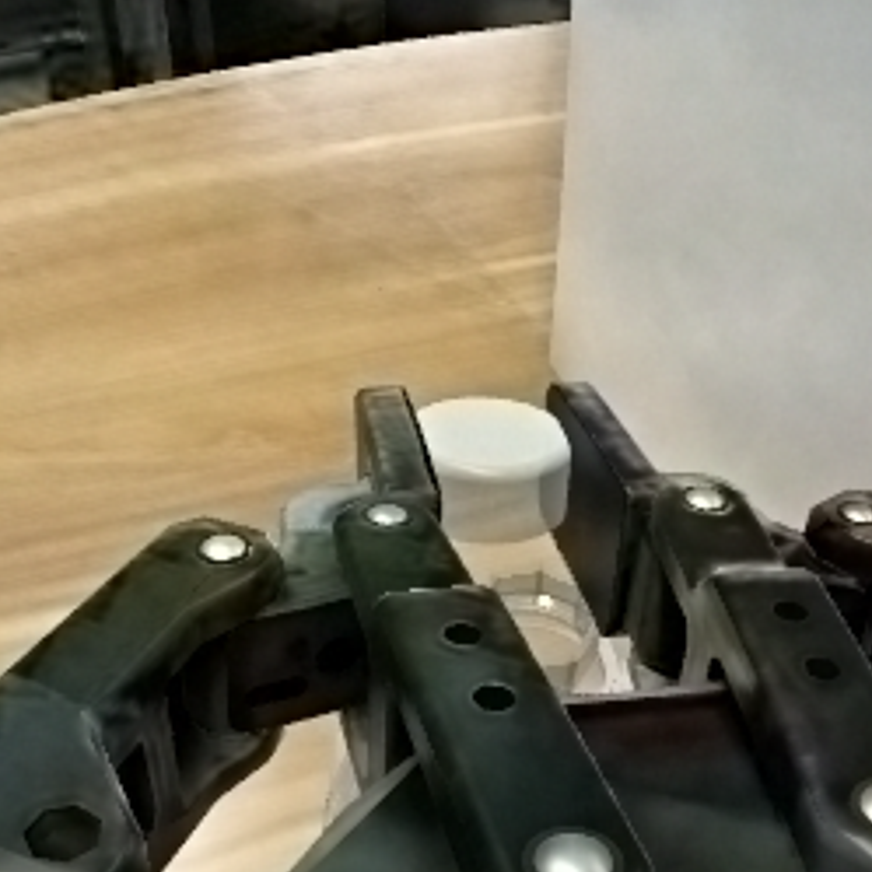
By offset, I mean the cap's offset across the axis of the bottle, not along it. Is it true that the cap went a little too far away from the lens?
Yes
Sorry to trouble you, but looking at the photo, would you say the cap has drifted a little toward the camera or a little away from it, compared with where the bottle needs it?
away
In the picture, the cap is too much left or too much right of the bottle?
Too much left
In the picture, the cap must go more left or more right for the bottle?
More right
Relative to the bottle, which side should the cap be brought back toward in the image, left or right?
Right
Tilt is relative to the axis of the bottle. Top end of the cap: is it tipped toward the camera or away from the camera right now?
away
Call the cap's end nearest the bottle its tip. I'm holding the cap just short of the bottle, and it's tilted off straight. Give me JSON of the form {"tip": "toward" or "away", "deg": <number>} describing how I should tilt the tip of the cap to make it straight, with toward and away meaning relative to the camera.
{"tip": "away", "deg": 15}
